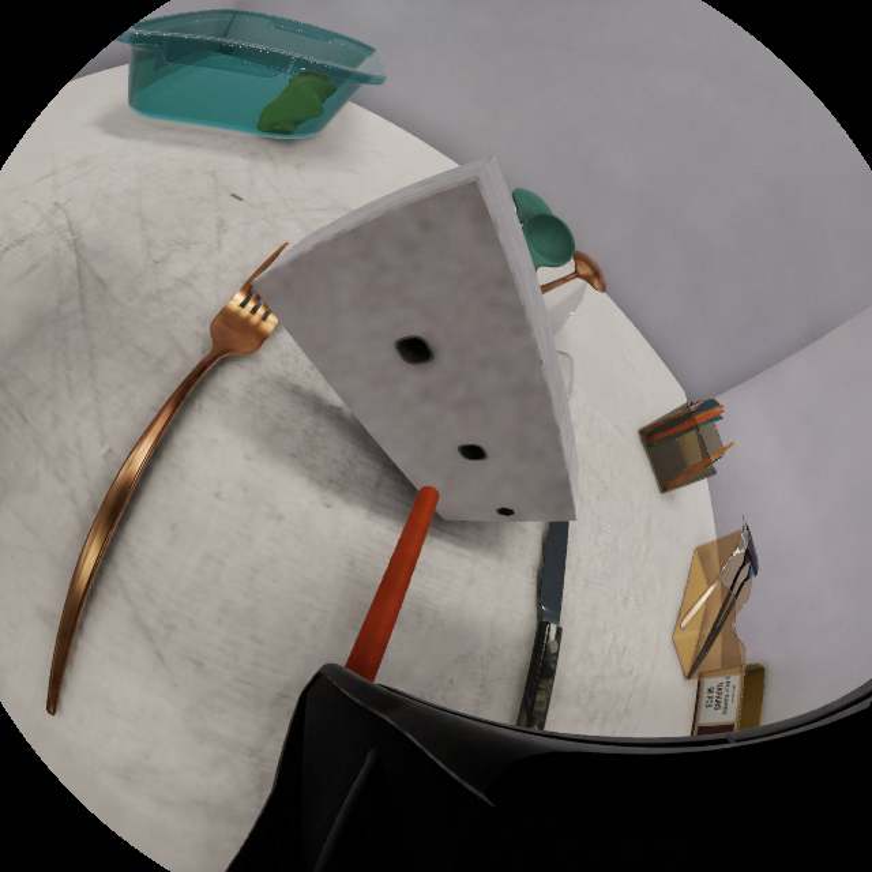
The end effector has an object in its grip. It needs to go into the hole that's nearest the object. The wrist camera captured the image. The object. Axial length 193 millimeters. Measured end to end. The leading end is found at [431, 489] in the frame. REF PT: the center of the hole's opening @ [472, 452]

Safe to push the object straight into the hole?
No. Swing the object's back end 4° right and 4° farther from the camera, pivoting on its leading end. Shift the object 9 mm right and 10 mm farther from the camera. Then guide it straight in.
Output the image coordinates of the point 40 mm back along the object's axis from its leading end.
[373, 639]
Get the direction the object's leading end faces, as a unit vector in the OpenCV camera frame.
[0.30, -0.73, 0.62]
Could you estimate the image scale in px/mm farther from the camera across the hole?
1.8
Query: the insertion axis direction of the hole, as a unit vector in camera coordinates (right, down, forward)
[0.23, -0.79, 0.57]
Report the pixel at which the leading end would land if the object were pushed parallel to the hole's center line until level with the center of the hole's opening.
[448, 427]
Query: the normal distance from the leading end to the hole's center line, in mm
13 mm
